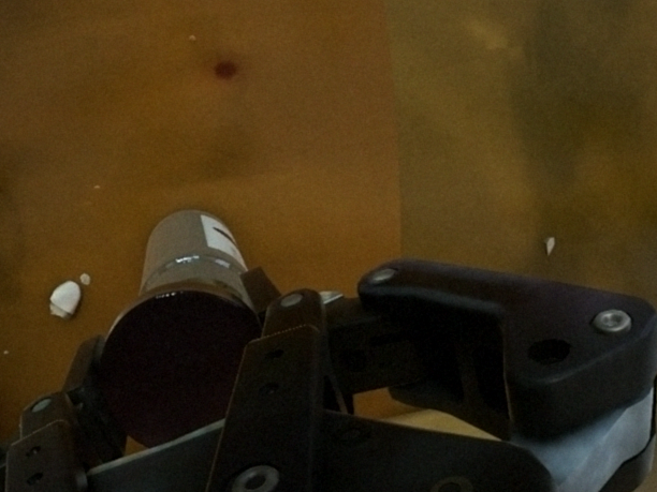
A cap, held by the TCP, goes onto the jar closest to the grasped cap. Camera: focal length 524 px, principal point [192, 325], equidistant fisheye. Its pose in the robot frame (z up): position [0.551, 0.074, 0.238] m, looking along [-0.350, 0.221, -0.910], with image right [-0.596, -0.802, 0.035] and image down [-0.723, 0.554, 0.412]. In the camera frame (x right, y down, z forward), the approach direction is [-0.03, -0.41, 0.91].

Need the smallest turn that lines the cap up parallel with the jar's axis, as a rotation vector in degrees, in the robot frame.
[-4, -8, 0]
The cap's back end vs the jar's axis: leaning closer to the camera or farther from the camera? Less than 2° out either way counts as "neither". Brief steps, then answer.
If it were straight, the cap would be seen about 28° from end-on
It's seen about 20° from end-on
Its back end leans 28 - 20 = 8° closer to the camera, so its leading end points farther from the camera
=> Closer
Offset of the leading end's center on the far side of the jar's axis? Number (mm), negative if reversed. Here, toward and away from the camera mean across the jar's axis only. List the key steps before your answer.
Leading end at [187, 363], jar at [200, 328]
Gap along the axis ≈ 29.9 mm
Pushed straight on, it lands at [185, 317]
Its miss has a component of 11.4 px closer to the camera
Scale that way ≈ 2.88 px/mm
Offset = 11.4 / 2.88 = 4.0 mm
=> -4.0
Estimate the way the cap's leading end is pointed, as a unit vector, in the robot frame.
[-0.14, 0.07, -0.99]
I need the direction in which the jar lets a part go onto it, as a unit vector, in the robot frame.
[0.00, 0.00, -1.00]
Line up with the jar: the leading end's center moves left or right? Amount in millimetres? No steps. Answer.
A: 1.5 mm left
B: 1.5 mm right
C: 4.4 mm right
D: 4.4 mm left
C
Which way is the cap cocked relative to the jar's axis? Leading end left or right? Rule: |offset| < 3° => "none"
none
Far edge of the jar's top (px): [204, 380]
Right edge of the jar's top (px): [260, 322]
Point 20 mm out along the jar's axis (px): [203, 357]
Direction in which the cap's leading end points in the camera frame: [-0.01, -0.27, 0.96]
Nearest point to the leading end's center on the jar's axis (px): [205, 374]
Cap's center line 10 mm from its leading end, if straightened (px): [188, 382]
